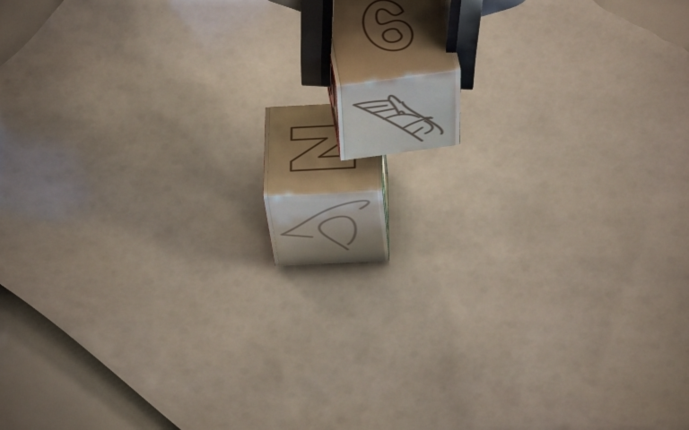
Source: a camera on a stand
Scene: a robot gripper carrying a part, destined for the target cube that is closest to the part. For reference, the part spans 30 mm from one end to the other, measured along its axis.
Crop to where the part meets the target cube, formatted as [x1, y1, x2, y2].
[180, 0, 580, 400]
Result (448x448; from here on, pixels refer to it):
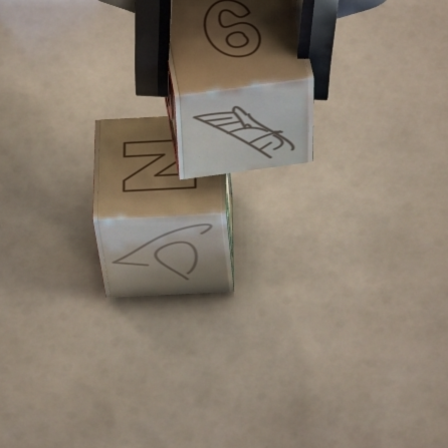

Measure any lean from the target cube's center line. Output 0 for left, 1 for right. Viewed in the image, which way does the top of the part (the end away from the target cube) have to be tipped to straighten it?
0

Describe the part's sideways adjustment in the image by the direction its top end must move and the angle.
Left, 2°

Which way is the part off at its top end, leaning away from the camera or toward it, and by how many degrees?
Toward the camera, 2°

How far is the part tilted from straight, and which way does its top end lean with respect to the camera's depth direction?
2 degrees, top end toward the camera

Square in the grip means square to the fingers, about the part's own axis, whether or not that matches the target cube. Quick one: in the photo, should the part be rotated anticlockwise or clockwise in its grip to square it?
It should be rotated clockwise in its grip.

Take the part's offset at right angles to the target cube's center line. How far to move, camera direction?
3.1 mm toward the camera.

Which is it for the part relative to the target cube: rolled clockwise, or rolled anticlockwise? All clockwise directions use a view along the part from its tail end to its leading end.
Anticlockwise

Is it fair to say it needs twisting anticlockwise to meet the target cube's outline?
No

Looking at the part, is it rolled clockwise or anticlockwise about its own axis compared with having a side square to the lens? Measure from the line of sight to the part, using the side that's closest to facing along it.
Anticlockwise

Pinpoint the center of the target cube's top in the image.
[159, 164]

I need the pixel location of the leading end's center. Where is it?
[235, 120]

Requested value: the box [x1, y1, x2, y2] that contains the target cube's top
[92, 111, 226, 220]

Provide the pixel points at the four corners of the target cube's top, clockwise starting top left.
[94, 117], [225, 111], [226, 213], [92, 220]

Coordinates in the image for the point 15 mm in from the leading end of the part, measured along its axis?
[234, 77]

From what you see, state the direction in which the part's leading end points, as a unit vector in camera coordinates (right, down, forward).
[0.03, 0.58, 0.81]

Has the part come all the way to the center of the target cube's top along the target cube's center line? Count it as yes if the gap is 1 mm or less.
No

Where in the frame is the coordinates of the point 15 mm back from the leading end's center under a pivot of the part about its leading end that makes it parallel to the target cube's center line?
[231, 75]

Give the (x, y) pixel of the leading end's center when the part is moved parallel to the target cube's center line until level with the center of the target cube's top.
[238, 145]

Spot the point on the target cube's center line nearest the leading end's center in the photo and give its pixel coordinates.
[156, 139]
